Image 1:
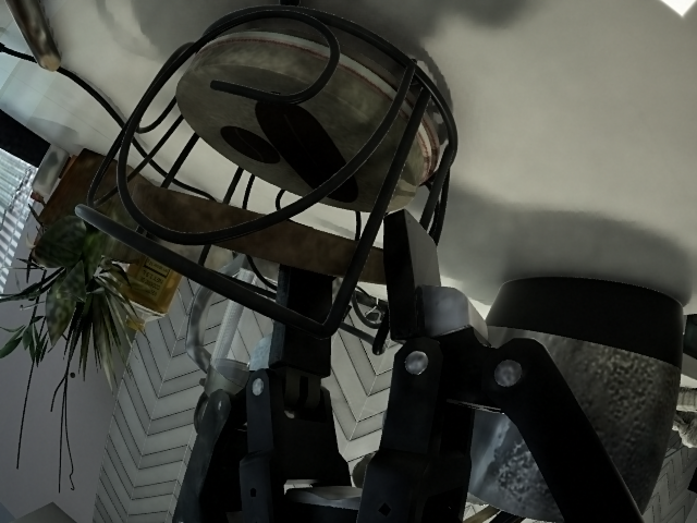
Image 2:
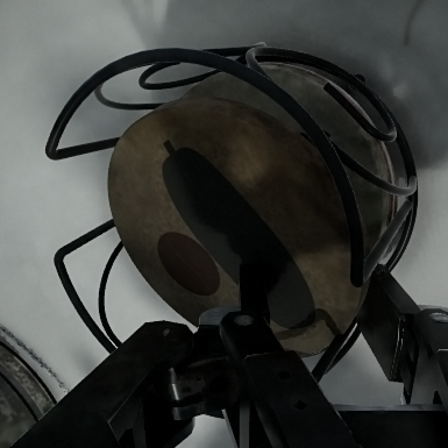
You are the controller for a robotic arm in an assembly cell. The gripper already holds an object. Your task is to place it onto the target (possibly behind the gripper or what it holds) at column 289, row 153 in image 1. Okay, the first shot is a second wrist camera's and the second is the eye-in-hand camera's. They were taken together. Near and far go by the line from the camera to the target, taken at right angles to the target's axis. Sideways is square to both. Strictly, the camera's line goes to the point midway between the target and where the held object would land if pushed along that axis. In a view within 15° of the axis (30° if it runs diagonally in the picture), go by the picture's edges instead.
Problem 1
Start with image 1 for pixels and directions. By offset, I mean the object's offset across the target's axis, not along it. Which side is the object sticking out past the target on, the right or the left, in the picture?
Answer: right
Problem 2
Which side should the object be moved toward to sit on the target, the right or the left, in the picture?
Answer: left
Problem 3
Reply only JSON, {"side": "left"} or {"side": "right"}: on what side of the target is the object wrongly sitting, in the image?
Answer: {"side": "right"}
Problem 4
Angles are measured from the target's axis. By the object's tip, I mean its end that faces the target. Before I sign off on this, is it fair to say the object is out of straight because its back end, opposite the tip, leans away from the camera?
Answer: Yes
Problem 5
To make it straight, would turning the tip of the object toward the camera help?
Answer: No
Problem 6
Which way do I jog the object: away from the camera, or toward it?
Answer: away
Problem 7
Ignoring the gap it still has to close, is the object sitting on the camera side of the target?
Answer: Yes
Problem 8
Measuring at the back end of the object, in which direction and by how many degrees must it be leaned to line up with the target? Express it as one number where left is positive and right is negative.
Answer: +9°
